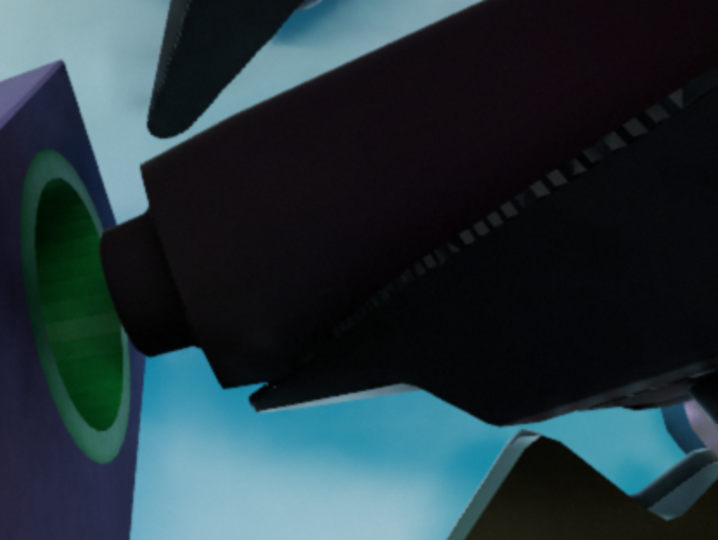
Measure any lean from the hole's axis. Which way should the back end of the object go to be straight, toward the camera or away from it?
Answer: Toward the camera, by 3°.

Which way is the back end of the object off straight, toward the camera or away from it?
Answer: Away from the camera, by 3°.

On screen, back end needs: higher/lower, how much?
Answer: Lower, 9°

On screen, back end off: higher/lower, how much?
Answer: Higher, 9°

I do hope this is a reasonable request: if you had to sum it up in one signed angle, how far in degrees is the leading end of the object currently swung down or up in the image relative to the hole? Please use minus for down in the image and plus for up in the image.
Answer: -9°
